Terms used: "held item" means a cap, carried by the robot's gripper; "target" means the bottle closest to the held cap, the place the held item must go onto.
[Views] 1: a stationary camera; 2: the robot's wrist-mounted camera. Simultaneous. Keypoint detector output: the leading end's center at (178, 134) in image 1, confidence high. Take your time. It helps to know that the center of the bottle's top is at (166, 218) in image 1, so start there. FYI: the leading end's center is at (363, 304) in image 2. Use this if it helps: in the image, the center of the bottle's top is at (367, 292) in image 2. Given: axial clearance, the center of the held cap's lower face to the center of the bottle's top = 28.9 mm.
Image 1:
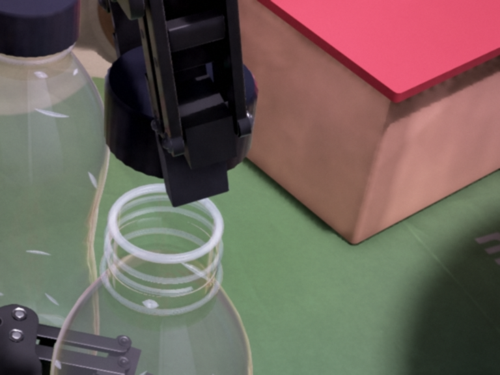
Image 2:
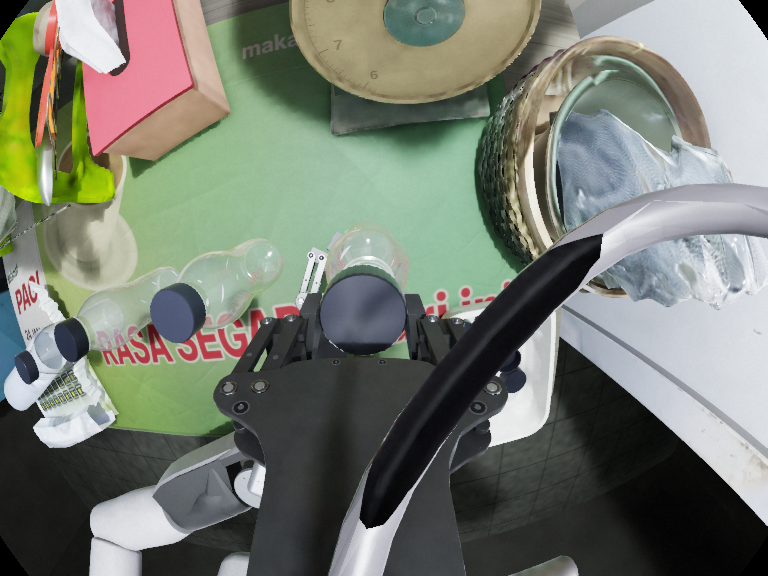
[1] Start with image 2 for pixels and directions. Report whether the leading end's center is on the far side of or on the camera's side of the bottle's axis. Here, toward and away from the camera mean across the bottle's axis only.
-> Camera's side
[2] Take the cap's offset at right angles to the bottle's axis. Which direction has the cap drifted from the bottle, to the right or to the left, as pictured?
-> It has drifted to the left.
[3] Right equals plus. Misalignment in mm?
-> -1.8 mm
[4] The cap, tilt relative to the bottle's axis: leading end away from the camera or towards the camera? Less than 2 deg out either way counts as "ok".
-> ok
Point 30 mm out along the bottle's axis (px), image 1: (173, 135)
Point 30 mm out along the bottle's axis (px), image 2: (367, 308)
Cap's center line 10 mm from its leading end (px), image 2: (363, 311)
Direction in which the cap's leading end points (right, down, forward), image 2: [-0.05, -0.27, 0.96]
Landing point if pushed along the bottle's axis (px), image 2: (363, 289)
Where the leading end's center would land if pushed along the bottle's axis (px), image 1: (171, 214)
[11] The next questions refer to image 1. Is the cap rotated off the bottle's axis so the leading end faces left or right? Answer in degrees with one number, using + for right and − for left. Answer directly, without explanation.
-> 1
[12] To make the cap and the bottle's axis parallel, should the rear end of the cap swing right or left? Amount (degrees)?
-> 1 deg right
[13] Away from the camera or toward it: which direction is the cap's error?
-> Away from the camera.
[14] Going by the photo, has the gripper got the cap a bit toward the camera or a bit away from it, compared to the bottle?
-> A bit away from the camera, 2.3 mm.
